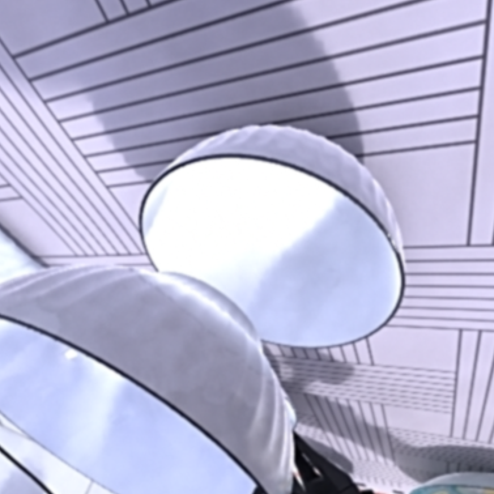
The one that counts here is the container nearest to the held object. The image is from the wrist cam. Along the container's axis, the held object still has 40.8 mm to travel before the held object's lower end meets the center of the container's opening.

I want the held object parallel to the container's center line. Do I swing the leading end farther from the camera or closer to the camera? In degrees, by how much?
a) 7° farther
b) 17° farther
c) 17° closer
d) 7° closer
d
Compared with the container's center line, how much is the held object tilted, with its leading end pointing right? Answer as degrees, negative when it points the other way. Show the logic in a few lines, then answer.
Leading end at (197, 330)
50 mm back along its center line: (120, 438)
If it were straight, that would be at (144, 454)
The difference has a component of 26.7 px left
At about 3.13 px/mm, that's 26.7 / 3.13 = 8.5 mm
Its tail end leans asin(8.5 / 50) = 10° that way, so its leading end points right
So: 10
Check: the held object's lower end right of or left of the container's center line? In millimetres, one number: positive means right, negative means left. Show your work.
Leading end at (197, 330), container at (264, 275)
Gap along the axis ≈ 40.8 mm
Pushed straight in, it lands at (232, 249)
Its miss has a component of 39.9 px left
Scale that way ≈ 2.36 px/mm
Offset = 39.9 / 2.36 = 16.9 mm
So: -16.9
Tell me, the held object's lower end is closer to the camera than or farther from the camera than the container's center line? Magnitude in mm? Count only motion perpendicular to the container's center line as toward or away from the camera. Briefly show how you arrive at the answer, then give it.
Leading end at (197, 330), container at (264, 275)
Gap along the axis ≈ 40.8 mm
Pushed straight in, it lands at (232, 249)
Its miss has a component of 11.0 px closer to the camera
Scale that way ≈ 1.46 px/mm
Offset = 11.0 / 1.46 = 7.5 mm
So: Closer, 7.5 mm
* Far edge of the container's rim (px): (237, 331)
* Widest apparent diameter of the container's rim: 269 px
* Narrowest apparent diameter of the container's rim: 170 px
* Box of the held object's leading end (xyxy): [134, 270, 263, 379]
